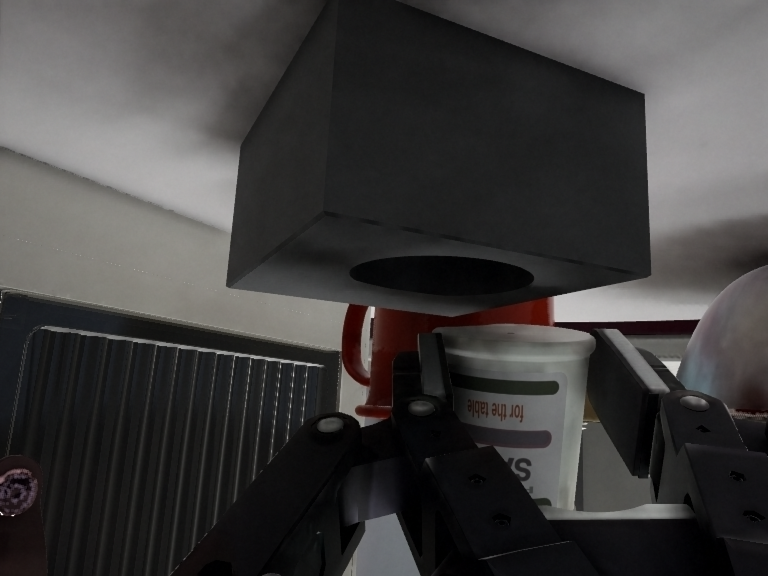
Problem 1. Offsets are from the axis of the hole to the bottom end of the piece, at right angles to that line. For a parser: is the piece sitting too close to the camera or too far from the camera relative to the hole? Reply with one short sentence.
It is too far from the camera.
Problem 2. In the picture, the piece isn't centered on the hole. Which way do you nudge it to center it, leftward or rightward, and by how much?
Leftward, 18.8 mm
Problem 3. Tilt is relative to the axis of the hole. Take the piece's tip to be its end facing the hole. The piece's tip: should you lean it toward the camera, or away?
away
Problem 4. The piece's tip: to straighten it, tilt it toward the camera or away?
Away, by 15°.
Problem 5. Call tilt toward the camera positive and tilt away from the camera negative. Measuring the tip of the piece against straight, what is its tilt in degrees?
+15°
